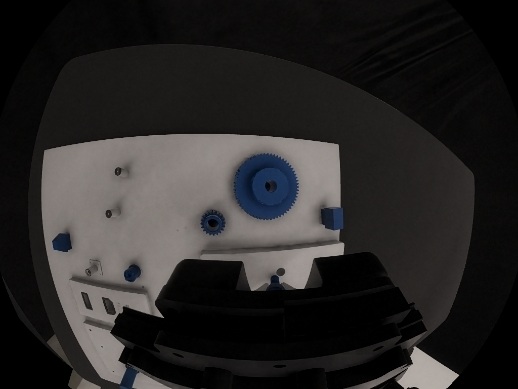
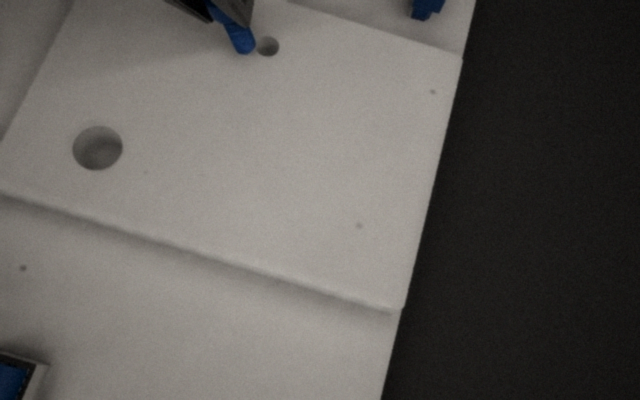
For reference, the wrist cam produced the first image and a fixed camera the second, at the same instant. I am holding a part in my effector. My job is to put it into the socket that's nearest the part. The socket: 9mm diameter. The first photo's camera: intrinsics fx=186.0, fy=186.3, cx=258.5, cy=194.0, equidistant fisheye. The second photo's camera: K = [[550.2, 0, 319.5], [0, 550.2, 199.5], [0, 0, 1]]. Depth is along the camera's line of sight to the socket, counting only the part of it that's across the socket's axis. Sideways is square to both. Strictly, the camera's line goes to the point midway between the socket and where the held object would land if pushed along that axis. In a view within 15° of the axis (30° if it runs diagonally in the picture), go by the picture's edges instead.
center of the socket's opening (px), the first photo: (280, 272)
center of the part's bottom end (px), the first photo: (274, 278)
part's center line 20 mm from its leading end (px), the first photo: (275, 288)
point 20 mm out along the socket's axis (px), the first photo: (287, 280)
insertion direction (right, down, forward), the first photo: [-0.21, 0.00, 0.98]
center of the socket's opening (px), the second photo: (267, 46)
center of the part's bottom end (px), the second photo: (245, 45)
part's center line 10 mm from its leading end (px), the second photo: (237, 28)
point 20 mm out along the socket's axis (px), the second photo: (267, 14)
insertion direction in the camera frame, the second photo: [-0.10, 0.30, 0.95]
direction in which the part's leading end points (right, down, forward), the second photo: [0.16, 0.36, 0.92]
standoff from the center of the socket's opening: 3.5 mm
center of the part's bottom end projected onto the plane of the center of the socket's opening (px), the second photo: (245, 50)
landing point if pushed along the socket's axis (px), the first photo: (273, 277)
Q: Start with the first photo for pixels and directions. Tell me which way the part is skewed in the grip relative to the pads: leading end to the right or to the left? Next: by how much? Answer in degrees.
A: 0 degrees
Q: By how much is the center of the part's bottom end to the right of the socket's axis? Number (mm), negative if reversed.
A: -8.5
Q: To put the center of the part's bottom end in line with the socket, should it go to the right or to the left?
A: right
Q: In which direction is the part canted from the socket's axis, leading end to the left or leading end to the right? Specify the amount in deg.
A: right, 13 degrees
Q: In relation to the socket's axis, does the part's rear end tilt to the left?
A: yes
